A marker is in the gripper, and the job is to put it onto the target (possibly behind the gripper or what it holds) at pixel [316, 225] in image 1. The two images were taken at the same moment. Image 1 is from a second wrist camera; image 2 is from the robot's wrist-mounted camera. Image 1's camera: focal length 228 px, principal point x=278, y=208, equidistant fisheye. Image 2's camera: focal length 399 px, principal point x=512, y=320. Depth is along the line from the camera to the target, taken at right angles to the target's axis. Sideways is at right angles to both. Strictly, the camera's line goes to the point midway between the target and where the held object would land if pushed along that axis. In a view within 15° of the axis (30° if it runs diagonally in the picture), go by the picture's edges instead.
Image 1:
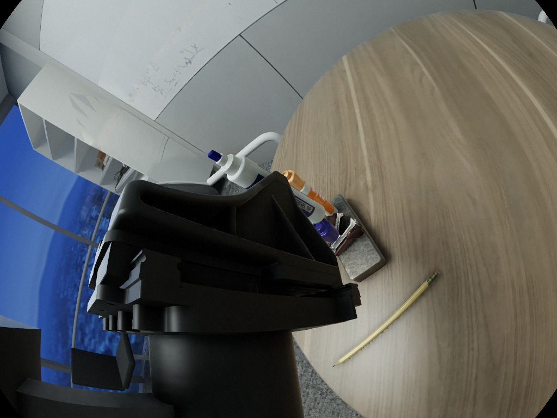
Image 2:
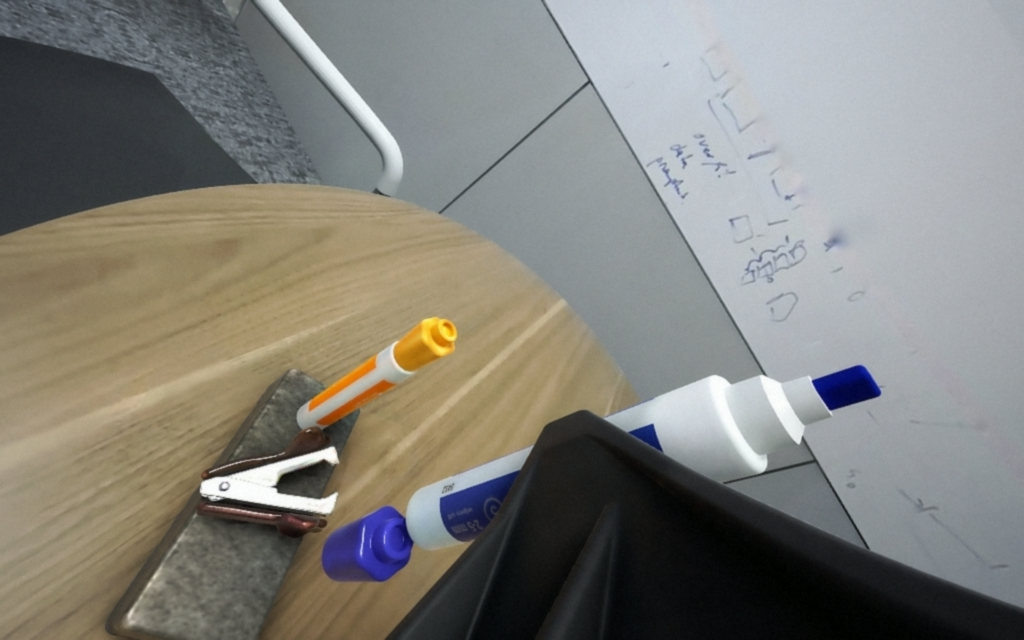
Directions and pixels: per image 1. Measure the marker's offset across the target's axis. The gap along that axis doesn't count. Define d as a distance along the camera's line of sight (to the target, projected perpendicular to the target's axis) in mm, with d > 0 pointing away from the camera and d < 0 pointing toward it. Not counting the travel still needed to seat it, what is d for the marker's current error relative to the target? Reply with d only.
4.4
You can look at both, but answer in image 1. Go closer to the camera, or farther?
Closer.
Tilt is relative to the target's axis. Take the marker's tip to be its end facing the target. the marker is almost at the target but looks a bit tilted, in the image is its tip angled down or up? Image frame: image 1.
its tip is angled up.
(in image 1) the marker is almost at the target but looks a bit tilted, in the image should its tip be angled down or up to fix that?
its tip should be angled down.
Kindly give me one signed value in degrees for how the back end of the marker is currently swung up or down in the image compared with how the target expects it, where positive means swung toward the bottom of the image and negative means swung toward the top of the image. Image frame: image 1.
+4°
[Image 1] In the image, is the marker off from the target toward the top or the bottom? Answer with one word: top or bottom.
top
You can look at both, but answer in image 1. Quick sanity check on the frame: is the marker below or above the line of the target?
Above
